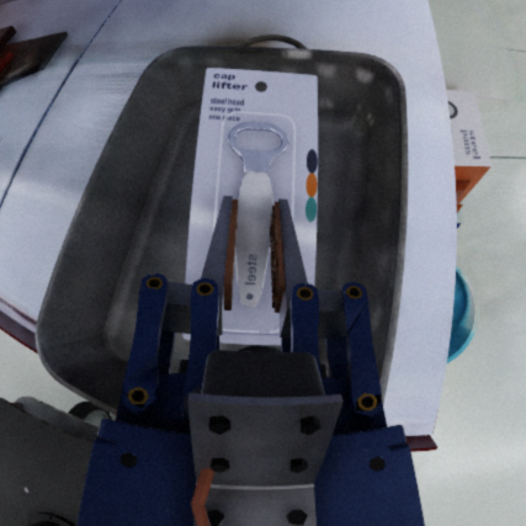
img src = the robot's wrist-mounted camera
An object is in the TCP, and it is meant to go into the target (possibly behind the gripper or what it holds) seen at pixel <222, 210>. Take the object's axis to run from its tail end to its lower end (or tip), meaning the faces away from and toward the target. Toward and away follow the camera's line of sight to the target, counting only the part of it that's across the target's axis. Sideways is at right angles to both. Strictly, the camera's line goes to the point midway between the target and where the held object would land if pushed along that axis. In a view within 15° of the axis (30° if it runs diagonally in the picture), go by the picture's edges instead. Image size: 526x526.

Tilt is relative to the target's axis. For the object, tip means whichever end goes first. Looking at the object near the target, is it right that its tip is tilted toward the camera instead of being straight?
No
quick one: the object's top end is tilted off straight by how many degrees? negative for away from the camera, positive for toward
+19.8°
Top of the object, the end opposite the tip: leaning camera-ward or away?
Camera-ward
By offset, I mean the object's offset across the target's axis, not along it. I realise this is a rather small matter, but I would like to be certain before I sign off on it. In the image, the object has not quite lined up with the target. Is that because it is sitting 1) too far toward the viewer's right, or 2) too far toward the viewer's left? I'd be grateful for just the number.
1
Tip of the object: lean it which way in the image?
Right
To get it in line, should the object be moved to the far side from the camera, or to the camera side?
To the far side from the camera, 20.6 mm.
